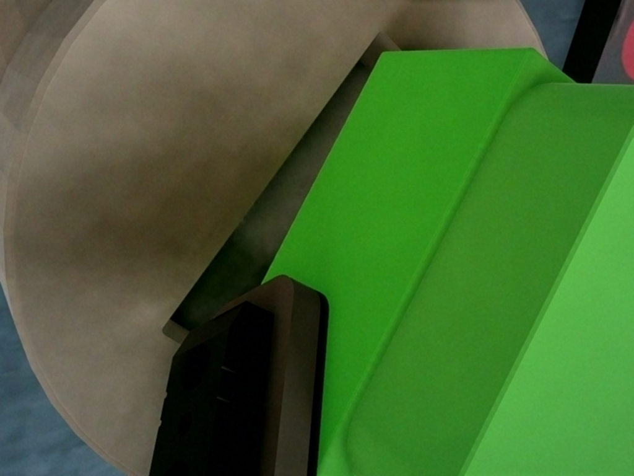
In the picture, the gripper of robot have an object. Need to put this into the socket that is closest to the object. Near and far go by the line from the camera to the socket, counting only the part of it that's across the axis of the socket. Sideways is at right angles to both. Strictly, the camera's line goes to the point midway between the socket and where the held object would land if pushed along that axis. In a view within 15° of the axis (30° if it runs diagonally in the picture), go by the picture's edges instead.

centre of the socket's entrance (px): (338, 231)
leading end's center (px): (362, 247)
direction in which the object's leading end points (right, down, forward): [-0.49, -0.20, 0.85]
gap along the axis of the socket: 0.85 cm
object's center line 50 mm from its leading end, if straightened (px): (574, 356)
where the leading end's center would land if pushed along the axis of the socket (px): (339, 235)

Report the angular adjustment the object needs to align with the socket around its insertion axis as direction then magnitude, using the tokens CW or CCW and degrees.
CW 8

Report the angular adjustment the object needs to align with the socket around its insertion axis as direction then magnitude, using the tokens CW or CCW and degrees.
CW 8

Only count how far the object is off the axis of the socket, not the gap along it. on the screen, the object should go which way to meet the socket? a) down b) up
b

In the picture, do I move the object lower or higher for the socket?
Move it higher in the picture.

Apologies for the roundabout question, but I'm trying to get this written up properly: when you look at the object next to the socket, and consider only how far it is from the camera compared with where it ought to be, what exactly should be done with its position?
Move it closer to the camera

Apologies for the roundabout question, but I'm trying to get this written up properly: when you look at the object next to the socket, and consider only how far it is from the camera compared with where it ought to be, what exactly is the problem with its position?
It's too far from the camera

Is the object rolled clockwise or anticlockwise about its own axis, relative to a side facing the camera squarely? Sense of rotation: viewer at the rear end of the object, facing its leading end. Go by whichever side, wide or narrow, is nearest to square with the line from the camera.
clockwise
